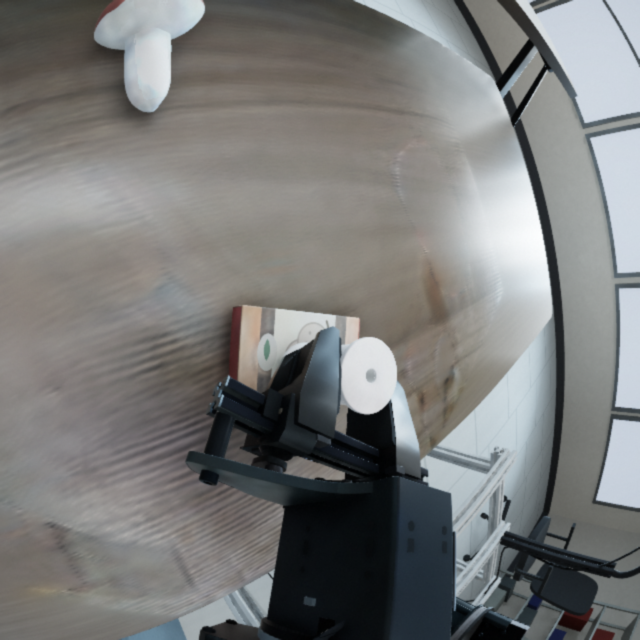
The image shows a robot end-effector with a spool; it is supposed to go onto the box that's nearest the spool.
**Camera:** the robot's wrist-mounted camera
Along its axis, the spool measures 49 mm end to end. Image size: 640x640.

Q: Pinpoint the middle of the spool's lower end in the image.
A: [304, 372]

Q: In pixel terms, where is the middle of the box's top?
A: [305, 357]

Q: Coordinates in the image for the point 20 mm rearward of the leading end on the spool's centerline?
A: [327, 373]

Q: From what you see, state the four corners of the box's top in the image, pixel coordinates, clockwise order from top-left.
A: [242, 304], [361, 317], [355, 398], [237, 406]

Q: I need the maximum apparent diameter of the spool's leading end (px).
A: 59

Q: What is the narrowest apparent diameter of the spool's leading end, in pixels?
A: 51

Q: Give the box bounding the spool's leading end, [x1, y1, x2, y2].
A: [278, 342, 329, 401]

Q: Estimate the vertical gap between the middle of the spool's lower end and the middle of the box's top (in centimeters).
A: 0.5

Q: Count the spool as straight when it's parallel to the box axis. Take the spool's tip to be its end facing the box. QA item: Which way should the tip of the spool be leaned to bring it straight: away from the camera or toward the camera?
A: The tip should be leaned 2° toward the camera.

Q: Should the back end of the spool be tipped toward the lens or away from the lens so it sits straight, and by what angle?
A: Away from the lens, 2°

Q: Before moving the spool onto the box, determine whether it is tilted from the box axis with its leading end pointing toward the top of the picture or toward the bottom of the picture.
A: down

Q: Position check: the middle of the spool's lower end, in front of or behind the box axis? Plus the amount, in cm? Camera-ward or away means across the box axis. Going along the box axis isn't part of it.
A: 0.2 cm in front

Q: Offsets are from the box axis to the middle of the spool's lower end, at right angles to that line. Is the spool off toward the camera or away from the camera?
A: toward the camera
